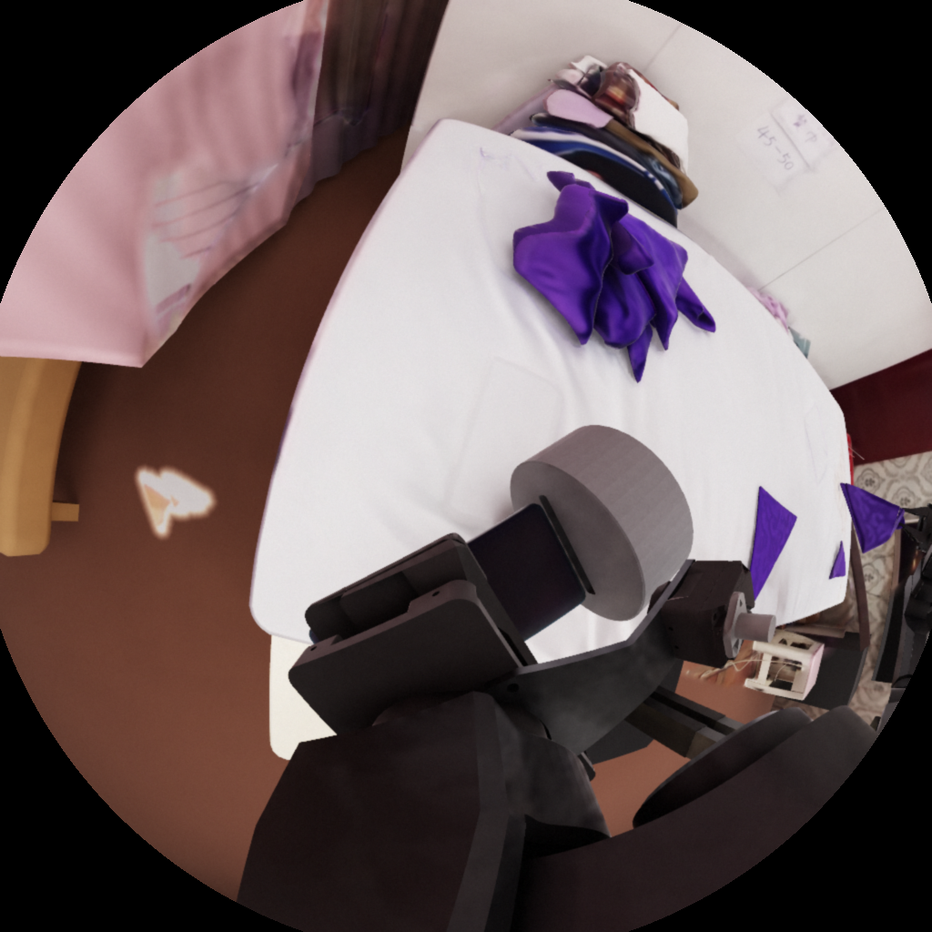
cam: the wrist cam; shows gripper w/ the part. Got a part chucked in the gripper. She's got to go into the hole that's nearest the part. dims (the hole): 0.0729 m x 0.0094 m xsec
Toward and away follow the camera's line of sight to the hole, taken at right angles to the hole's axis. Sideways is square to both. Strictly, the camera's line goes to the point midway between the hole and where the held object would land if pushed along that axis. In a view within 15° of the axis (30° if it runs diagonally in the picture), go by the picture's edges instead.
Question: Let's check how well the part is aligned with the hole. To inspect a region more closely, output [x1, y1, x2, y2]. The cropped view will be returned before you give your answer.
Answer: [450, 460, 650, 660]
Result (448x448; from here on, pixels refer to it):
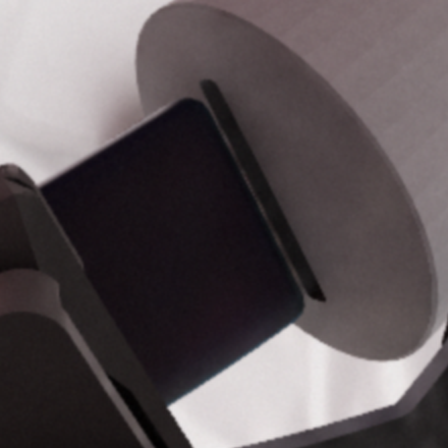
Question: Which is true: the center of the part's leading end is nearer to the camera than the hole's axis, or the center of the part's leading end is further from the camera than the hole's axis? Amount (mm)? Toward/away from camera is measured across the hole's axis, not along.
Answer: 0.0 mm
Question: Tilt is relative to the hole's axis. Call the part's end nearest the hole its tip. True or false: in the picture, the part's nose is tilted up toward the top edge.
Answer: False
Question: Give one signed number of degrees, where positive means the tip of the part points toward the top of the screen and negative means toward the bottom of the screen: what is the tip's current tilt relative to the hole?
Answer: -3
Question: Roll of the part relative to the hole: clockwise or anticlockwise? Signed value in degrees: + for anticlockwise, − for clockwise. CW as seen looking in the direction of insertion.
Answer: -2
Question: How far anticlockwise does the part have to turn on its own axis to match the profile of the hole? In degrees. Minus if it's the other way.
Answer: 2
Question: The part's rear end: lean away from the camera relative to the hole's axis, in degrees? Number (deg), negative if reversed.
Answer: 8
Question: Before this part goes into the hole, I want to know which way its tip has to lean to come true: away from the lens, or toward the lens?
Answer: Away from the lens
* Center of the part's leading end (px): (255, 205)
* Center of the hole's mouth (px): (266, 196)
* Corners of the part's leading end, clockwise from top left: (193, 95), (205, 97), (310, 306), (296, 297)
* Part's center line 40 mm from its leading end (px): (128, 288)
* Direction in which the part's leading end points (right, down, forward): [0.86, -0.49, 0.16]
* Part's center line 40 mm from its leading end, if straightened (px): (136, 293)
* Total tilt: 8°
